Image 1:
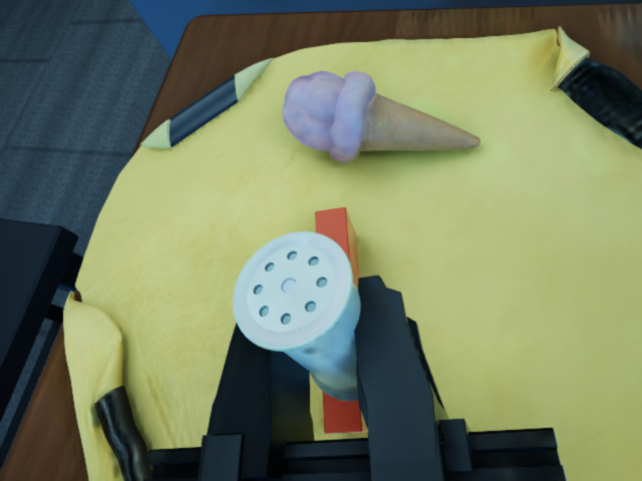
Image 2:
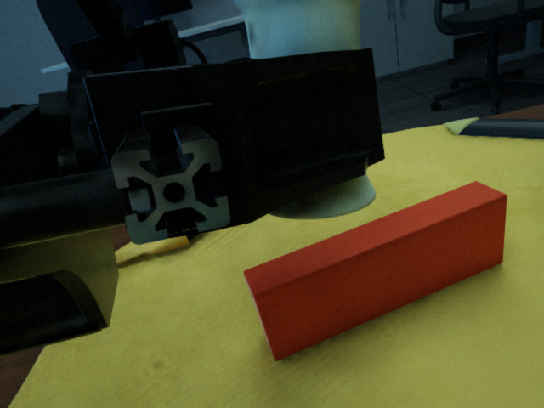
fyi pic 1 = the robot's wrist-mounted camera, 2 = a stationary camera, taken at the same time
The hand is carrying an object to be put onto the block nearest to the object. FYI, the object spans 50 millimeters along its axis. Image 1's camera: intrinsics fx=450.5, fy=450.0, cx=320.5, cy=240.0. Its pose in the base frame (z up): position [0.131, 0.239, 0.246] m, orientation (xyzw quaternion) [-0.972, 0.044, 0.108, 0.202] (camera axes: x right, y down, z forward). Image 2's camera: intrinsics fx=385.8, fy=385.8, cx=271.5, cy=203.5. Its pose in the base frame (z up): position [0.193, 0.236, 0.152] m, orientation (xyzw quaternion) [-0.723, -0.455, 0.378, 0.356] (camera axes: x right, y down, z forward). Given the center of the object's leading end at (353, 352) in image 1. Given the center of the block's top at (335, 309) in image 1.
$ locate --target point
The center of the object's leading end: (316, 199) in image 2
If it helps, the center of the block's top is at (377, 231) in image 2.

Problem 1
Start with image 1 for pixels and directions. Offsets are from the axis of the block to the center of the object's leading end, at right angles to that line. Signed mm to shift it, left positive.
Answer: 10.0 mm
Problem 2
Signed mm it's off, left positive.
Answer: -10.0 mm
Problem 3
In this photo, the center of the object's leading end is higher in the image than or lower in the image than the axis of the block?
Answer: Lower
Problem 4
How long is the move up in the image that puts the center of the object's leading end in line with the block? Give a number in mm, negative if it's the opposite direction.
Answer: 20.3
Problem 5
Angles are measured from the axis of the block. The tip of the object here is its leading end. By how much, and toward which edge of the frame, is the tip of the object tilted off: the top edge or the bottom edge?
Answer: 8.6° toward the bottom edge
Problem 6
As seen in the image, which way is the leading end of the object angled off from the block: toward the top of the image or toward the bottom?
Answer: bottom
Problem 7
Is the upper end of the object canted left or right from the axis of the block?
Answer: Left
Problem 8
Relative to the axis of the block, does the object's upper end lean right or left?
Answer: Left
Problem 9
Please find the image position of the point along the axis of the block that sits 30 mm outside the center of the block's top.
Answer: (317, 286)
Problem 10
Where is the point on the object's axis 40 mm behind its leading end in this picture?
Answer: (305, 302)
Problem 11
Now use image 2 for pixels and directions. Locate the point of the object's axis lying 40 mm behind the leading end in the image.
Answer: (302, 32)
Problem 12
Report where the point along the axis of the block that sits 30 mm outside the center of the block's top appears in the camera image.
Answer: (366, 143)
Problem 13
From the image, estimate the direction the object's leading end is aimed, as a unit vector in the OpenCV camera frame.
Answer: [0.11, 0.94, 0.32]
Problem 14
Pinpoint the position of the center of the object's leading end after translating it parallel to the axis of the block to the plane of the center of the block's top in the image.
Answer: (330, 271)
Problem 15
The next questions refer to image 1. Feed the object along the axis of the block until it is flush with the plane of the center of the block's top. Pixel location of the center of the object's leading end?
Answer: (363, 362)
